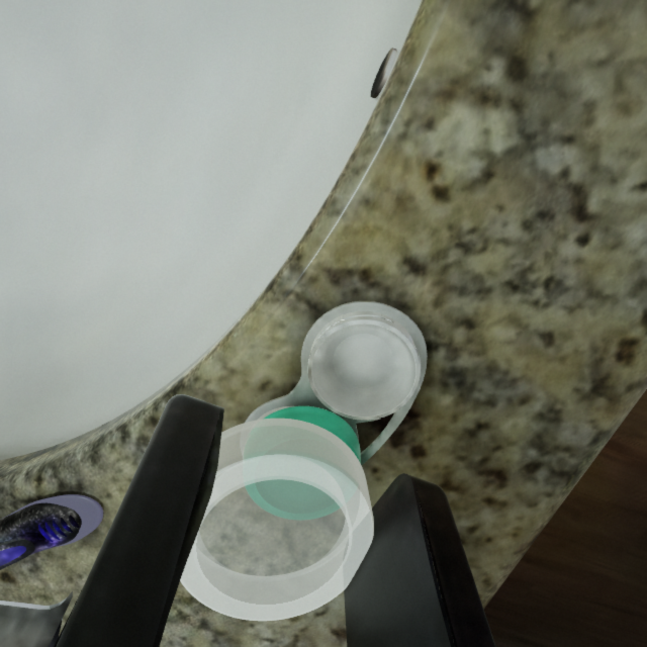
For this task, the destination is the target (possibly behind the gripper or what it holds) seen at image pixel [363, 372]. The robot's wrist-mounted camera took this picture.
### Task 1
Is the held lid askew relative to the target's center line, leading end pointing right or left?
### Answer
left

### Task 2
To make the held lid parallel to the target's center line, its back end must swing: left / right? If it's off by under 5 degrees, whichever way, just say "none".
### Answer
left

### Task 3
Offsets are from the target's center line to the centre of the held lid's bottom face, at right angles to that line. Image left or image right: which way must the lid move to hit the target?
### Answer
Image right

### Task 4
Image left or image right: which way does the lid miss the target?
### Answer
Image left

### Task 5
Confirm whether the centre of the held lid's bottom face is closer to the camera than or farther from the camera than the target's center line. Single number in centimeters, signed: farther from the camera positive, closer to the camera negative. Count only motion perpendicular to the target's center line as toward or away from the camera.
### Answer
+0.70

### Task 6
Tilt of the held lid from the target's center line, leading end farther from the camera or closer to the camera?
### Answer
farther

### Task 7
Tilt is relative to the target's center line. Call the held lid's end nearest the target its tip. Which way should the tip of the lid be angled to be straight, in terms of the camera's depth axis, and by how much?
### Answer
Toward the camera, 6°
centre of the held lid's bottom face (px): (273, 503)
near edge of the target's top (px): (370, 319)
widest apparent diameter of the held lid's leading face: 194 px
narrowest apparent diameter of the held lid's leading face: 161 px
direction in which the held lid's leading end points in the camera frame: [-0.13, -0.27, 0.95]
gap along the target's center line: 3.69 cm
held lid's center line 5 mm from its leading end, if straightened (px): (267, 527)
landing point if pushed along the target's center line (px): (300, 391)
